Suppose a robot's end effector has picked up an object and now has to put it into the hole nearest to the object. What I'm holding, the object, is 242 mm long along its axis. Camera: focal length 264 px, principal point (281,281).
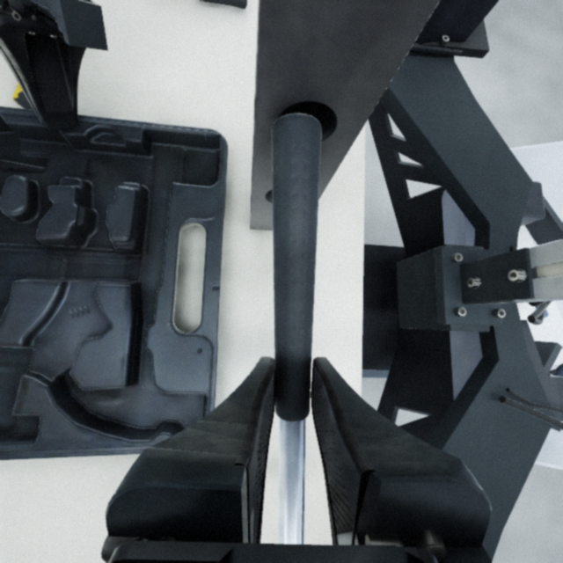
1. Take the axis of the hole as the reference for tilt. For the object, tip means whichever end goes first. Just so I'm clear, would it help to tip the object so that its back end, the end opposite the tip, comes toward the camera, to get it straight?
Yes
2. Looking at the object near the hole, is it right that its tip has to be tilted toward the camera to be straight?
No
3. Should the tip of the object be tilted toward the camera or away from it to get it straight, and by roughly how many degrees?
Away from the camera, 10°
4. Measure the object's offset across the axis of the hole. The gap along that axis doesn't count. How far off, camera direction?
2.9 mm too close to the camera.
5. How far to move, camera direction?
2.9 mm away from the camera.
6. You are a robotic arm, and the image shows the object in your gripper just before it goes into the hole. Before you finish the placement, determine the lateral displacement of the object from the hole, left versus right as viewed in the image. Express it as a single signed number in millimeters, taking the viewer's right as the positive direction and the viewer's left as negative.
-4.6 mm
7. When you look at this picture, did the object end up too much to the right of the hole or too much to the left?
left
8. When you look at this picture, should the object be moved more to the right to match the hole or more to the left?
right
